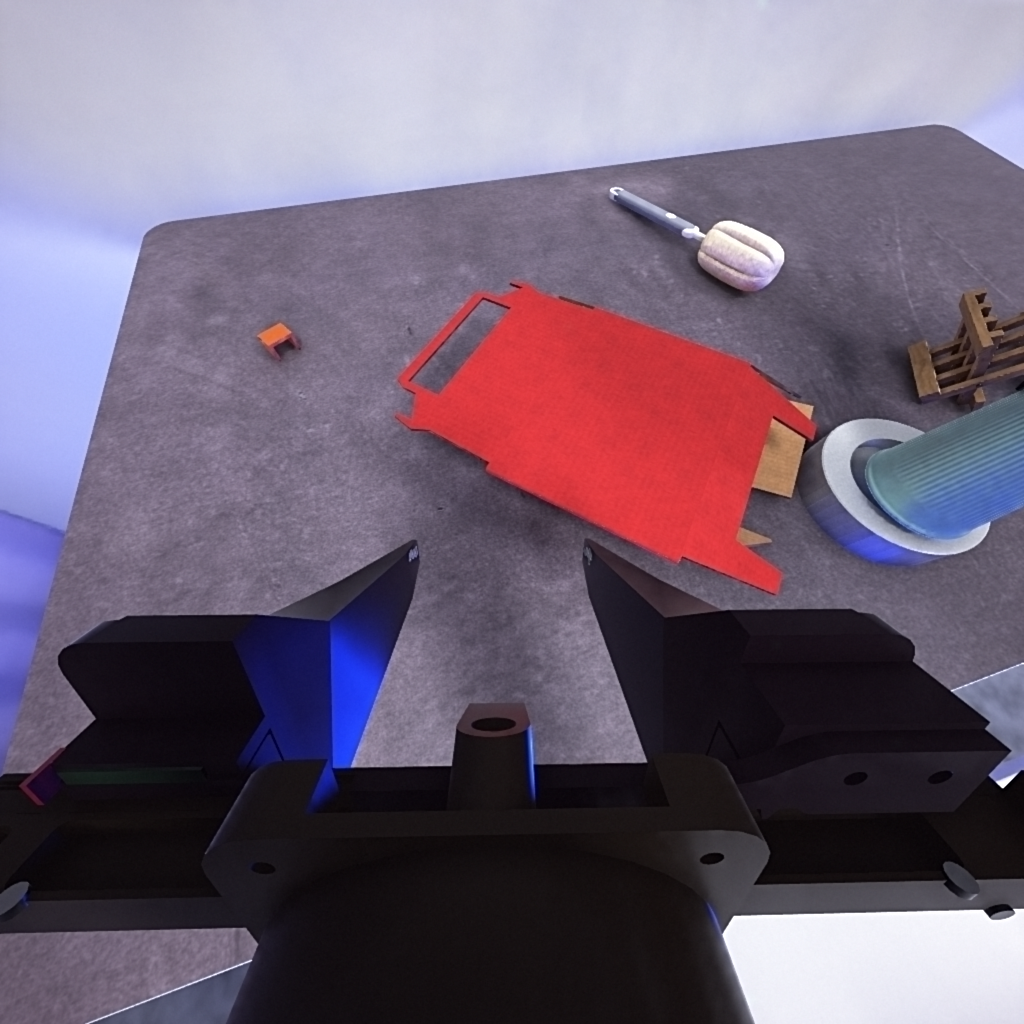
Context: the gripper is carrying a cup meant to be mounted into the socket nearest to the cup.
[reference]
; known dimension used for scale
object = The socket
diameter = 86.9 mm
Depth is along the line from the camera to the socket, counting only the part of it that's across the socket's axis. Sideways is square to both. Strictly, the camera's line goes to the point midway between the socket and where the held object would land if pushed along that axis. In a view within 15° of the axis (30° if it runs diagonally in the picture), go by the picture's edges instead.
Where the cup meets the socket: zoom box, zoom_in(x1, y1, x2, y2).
zoom_in(784, 390, 1024, 630)
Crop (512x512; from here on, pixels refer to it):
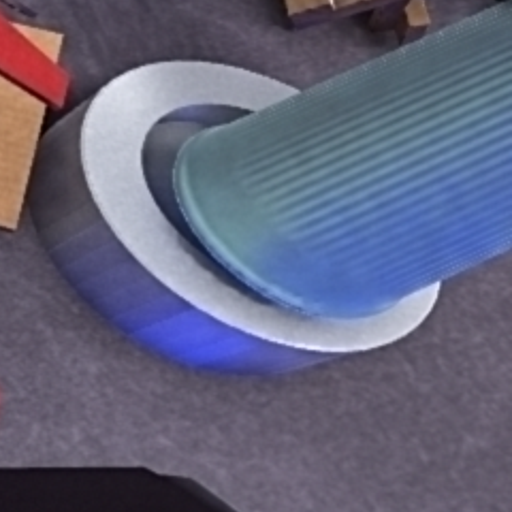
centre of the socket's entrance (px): (256, 192)
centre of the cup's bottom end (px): (283, 218)
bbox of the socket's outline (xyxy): [141, 103, 376, 292]
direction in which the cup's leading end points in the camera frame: [-0.07, 0.44, 0.90]
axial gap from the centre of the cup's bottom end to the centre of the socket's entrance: 5.2 mm
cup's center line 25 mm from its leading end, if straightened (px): (355, 186)
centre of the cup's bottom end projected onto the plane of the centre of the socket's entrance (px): (269, 225)
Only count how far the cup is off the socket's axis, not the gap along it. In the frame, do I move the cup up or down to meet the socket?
up
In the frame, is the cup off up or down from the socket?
down
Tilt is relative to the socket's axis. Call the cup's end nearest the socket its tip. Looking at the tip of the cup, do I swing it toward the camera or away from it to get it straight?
Away
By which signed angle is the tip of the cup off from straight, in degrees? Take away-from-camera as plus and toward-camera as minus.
-3.7°
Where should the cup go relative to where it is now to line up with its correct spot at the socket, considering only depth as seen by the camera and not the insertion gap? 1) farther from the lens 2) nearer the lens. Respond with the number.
1
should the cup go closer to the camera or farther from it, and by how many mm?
farther from the camera, 7.1 mm
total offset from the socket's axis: 14.8 mm
